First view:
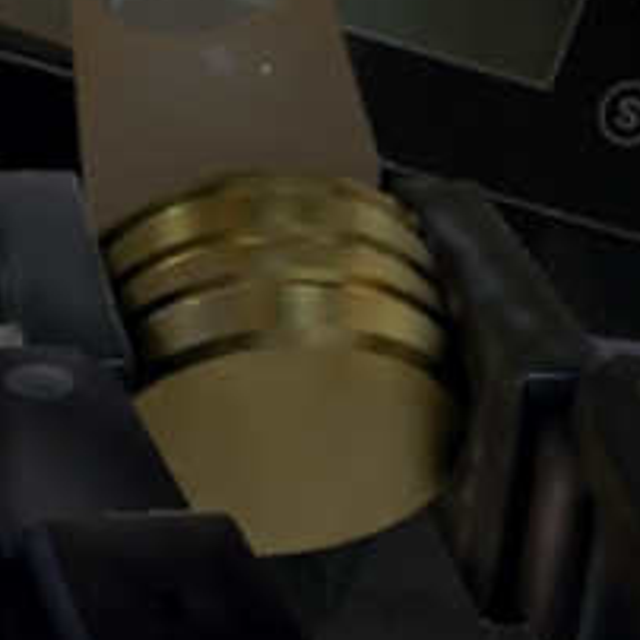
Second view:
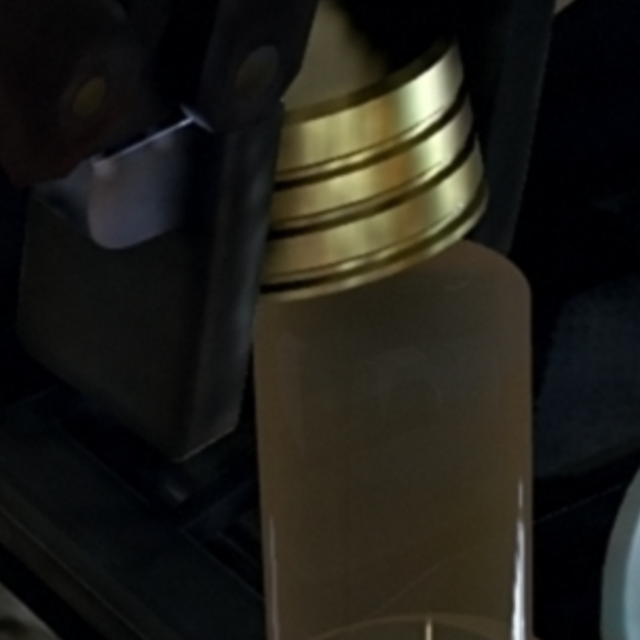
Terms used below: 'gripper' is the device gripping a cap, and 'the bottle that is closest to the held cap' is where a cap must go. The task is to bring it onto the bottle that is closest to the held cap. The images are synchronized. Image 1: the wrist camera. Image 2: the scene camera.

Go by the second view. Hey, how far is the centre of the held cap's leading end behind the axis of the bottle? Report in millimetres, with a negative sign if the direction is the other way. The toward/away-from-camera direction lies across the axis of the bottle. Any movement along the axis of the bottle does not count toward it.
3.5
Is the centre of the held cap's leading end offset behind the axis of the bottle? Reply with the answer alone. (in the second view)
yes
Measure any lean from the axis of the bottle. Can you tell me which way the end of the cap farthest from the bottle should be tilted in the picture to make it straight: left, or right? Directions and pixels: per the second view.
Right
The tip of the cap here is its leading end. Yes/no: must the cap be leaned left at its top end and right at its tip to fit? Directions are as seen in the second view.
no
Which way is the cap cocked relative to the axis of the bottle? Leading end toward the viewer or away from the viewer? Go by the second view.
toward
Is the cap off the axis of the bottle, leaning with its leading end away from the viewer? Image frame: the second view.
no
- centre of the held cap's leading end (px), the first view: (249, 290)
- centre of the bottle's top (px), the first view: (230, 185)
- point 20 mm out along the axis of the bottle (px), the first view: (259, 343)
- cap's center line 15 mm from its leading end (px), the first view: (274, 440)
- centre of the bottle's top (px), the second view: (391, 297)
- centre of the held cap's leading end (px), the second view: (317, 228)
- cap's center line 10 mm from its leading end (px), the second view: (294, 125)
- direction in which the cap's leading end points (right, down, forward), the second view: [0.18, 0.92, 0.34]
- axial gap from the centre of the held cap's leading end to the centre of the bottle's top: 5.3 mm
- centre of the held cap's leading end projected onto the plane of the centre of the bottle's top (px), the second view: (319, 280)
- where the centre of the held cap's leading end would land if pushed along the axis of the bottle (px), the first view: (242, 251)
